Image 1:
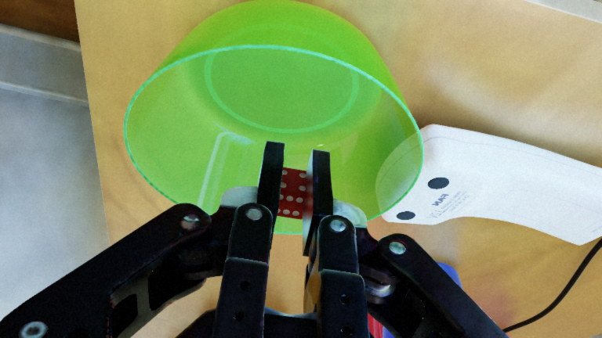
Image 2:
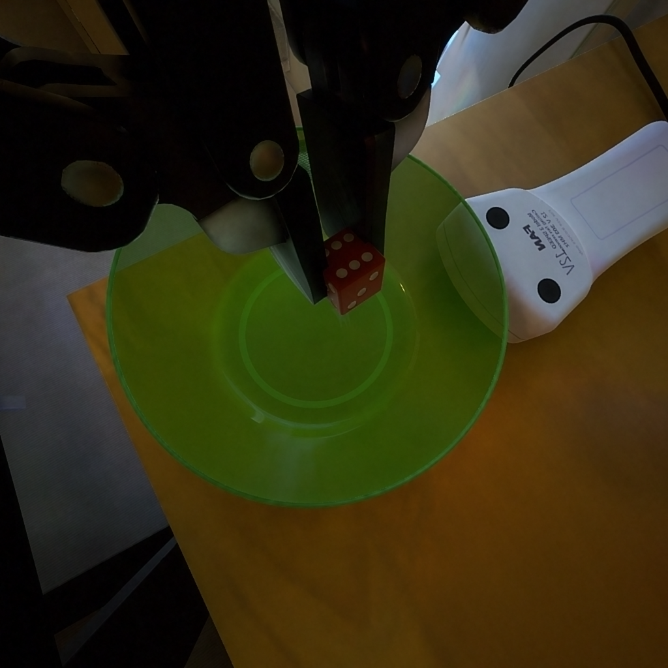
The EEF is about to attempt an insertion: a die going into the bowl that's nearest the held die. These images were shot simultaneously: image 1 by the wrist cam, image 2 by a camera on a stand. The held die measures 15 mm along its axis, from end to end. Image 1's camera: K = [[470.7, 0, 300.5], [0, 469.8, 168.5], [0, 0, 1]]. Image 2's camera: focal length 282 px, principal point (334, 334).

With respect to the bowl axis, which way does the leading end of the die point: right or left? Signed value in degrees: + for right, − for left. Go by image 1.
-1

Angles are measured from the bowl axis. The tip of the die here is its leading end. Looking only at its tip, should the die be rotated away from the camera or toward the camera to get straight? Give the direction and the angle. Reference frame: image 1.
Toward the camera, 14°

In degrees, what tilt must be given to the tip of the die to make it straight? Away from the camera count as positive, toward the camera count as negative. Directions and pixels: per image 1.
-14°

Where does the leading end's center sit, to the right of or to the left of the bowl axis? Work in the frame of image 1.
right

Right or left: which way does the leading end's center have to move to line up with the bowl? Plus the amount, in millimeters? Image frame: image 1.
left, 7.1 mm

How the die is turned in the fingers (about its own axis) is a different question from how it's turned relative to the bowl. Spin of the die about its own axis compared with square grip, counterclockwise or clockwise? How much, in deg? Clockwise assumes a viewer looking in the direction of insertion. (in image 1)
clockwise, 2°

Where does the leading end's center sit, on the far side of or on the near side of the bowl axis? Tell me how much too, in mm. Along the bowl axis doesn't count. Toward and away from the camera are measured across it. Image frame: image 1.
far side, 6.4 mm
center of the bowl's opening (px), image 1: (273, 163)
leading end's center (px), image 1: (289, 180)
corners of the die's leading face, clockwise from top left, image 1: (275, 164), (310, 170), (303, 195), (269, 190)
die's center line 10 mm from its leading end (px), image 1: (288, 197)
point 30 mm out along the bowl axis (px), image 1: (266, 228)
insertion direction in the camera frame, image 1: [0.06, -0.81, 0.58]
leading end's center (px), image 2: (347, 286)
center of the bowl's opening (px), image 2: (315, 289)
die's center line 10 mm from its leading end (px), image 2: (346, 265)
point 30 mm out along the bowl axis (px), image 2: (314, 235)
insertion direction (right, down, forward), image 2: [-0.06, 0.20, 0.98]
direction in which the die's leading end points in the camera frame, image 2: [0.08, 0.38, 0.92]
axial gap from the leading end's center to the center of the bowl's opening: 3.3 mm
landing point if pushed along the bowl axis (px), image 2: (346, 290)
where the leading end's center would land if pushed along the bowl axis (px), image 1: (290, 174)

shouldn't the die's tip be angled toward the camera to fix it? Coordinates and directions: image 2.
no

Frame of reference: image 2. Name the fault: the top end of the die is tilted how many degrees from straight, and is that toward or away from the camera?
10 degrees away from the camera
